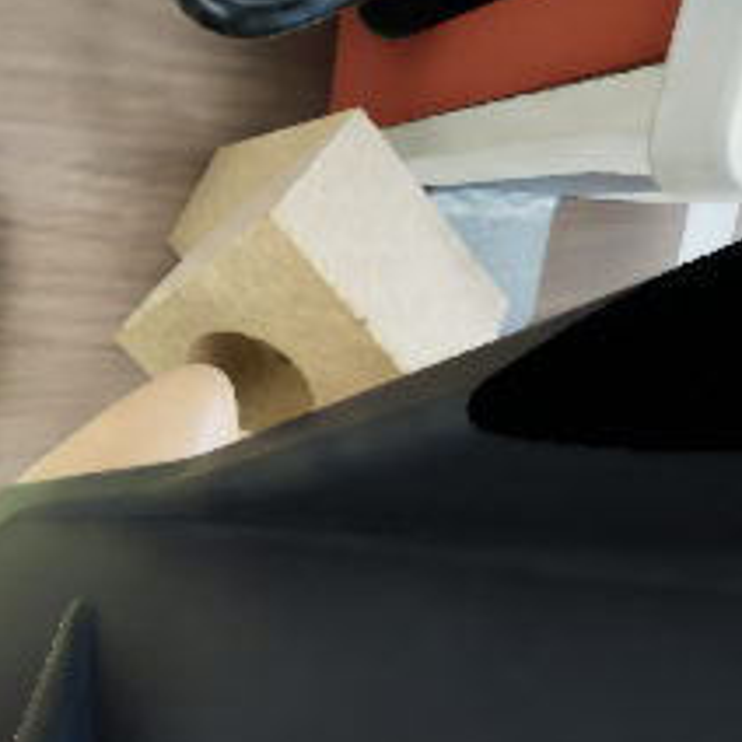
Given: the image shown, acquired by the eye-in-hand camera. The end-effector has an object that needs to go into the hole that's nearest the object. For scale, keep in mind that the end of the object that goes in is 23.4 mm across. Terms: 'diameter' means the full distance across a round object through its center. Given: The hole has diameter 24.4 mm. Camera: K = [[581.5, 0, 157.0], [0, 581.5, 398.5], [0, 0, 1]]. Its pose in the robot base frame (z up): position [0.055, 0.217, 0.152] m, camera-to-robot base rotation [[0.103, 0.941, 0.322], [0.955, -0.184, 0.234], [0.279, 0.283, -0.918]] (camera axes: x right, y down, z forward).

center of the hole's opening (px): (247, 387)
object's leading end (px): (214, 372)
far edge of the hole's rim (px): (223, 419)
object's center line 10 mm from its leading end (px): (182, 425)
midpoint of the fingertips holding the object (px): (68, 570)
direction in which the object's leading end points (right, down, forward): [0.49, -0.77, 0.41]
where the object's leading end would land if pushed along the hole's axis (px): (246, 327)

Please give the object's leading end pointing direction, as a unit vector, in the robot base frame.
[-0.54, 0.71, -0.46]

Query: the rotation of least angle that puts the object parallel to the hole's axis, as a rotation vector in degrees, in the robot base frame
[-3, -6, -7]

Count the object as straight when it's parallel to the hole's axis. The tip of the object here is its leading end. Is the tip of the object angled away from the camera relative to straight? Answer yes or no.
no

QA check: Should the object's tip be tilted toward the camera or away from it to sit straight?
The tip should be tilted 9° away from the camera.

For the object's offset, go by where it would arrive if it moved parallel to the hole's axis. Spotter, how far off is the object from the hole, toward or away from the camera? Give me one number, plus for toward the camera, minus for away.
+12.3 mm

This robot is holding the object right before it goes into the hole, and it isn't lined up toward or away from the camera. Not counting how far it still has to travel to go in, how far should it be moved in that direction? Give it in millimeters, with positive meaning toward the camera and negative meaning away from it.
-12.3 mm
